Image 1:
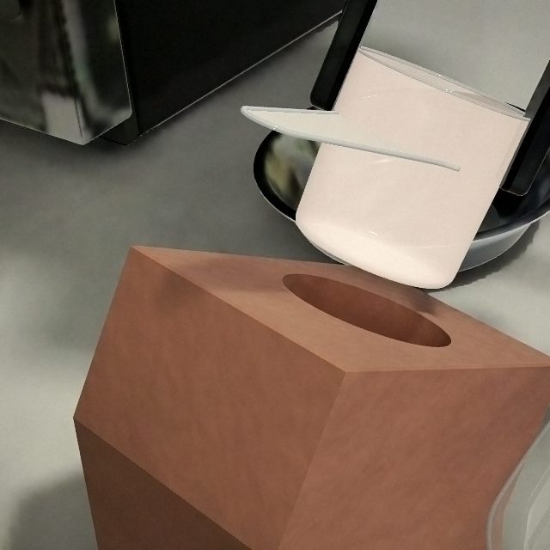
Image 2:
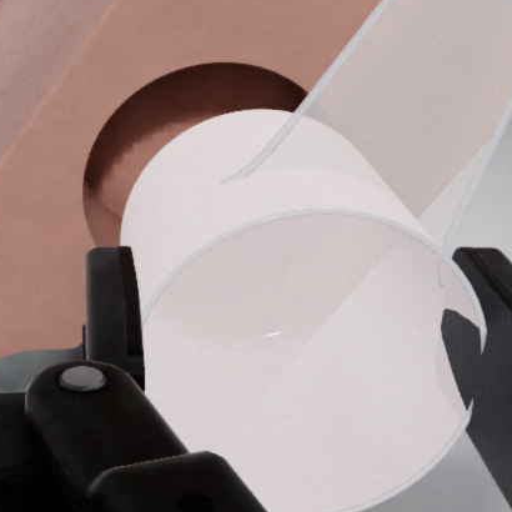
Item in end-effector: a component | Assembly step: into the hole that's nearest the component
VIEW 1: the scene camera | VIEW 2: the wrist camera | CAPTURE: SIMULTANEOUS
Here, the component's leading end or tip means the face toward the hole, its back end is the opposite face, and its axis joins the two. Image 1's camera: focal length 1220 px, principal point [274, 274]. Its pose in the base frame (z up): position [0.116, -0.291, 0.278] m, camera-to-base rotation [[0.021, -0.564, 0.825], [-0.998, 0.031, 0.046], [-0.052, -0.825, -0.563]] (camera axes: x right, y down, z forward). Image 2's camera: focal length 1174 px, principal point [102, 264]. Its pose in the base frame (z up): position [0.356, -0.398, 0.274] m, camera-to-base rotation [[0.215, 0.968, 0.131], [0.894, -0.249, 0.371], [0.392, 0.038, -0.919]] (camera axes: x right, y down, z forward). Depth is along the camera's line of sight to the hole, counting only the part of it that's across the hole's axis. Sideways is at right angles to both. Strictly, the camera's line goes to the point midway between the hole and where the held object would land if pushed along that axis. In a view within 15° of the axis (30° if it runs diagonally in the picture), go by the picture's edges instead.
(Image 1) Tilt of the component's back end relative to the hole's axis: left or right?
Right
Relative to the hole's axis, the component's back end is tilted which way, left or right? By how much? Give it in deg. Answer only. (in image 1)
Right, 2.3 deg
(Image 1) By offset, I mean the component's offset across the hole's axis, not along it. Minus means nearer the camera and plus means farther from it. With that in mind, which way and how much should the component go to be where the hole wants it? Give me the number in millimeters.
-1.3 mm
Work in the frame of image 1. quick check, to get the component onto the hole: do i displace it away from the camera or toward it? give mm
toward the camera, 1.3 mm
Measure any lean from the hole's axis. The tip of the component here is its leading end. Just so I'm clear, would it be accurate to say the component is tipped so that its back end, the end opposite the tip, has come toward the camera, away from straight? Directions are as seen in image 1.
Yes
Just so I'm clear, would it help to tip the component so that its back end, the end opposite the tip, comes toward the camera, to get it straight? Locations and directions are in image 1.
No
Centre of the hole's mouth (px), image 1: [366, 308]
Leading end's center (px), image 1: [370, 255]
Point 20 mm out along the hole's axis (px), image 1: [393, 237]
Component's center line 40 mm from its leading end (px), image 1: [431, 111]
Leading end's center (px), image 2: [250, 229]
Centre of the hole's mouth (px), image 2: [214, 189]
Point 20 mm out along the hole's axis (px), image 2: [234, 240]
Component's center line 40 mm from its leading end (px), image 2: [295, 347]
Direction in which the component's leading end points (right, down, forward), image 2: [-0.04, -0.43, 0.90]
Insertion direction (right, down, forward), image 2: [-0.08, -0.47, 0.88]
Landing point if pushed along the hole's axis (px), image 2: [235, 196]
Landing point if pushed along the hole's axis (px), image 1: [352, 302]
